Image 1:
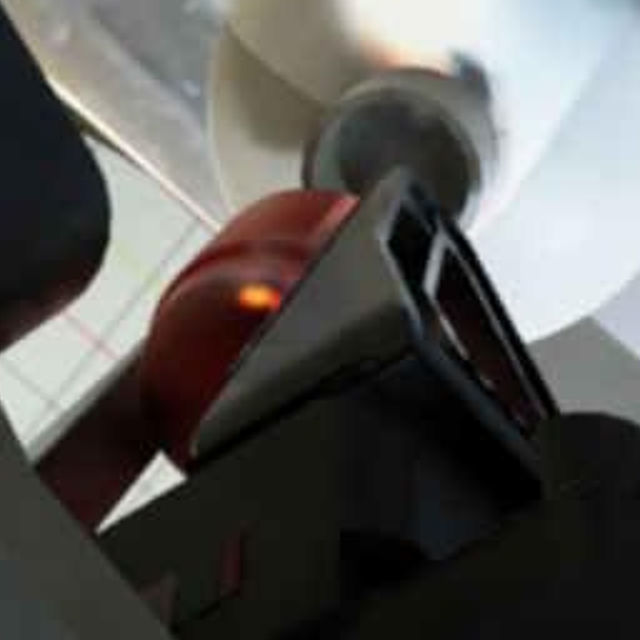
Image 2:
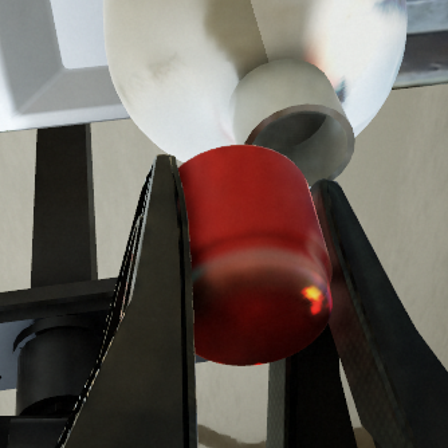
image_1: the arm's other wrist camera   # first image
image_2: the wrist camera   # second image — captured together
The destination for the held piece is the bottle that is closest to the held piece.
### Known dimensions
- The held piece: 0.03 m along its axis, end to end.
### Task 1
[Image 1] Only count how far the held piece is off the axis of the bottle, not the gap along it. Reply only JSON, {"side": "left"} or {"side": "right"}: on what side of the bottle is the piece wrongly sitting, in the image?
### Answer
{"side": "left"}

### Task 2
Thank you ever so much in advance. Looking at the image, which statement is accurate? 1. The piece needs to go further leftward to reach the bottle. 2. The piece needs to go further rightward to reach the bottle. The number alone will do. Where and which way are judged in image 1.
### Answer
2

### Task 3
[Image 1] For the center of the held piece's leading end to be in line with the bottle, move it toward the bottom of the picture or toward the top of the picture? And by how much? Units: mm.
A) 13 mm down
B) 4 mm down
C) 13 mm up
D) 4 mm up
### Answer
C

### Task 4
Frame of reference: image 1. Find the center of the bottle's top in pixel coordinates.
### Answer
(390, 179)

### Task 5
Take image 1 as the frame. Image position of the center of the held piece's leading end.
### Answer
(320, 299)

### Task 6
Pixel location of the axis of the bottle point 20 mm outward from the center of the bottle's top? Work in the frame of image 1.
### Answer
(356, 220)

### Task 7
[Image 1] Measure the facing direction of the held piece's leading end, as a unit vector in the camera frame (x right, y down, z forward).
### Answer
[0.24, -0.13, 0.96]

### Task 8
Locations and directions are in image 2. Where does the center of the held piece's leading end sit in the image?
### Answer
(232, 199)

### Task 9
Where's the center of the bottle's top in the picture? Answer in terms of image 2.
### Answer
(298, 152)

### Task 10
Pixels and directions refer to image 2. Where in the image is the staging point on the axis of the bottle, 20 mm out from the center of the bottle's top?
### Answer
(324, 222)

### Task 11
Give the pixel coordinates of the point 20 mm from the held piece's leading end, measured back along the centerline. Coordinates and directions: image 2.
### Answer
(247, 279)

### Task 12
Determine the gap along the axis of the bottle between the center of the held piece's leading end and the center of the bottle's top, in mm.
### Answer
8

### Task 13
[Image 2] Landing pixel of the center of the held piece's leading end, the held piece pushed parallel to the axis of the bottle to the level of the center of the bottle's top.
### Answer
(225, 172)

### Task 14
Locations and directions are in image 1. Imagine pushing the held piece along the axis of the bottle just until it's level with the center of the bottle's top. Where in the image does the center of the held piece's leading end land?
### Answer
(335, 279)
